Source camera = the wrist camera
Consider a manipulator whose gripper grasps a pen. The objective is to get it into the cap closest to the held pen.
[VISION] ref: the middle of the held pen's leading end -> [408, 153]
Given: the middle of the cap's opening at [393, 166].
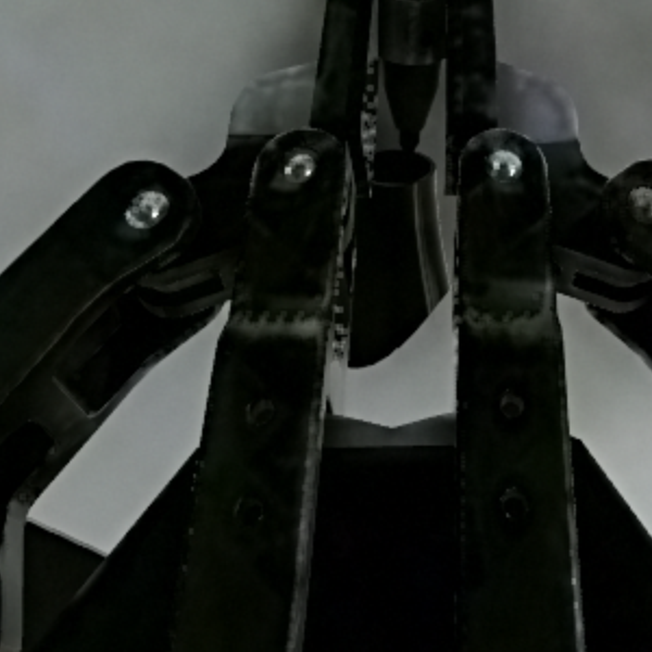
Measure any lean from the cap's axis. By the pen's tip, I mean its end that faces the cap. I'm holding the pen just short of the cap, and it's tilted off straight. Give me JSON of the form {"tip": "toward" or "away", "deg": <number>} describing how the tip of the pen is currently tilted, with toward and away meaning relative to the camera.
{"tip": "away", "deg": 11}
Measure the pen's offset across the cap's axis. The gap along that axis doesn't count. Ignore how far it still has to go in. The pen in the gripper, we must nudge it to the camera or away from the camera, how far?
To the camera, 2.8 mm.
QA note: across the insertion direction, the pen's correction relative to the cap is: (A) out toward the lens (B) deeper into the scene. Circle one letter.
A
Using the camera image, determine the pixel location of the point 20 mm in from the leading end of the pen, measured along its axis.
[412, 61]
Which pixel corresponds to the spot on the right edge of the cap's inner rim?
[430, 167]
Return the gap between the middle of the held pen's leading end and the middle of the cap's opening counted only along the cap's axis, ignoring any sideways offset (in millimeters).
1.4
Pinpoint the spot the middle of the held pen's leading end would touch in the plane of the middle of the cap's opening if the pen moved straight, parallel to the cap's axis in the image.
[408, 160]
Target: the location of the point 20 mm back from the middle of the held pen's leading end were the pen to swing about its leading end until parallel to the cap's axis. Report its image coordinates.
[413, 53]
